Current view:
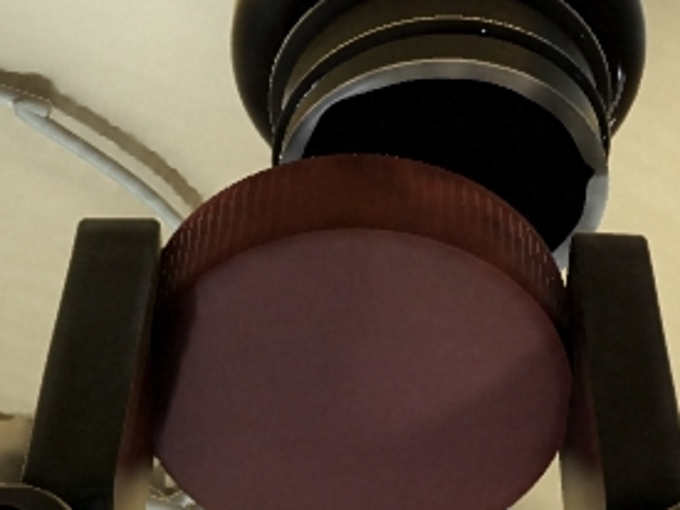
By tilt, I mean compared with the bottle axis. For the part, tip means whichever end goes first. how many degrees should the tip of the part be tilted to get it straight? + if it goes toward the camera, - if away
+6°

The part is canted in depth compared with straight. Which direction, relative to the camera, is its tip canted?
Away from the camera

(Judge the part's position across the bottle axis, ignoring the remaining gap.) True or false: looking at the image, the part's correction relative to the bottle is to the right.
True
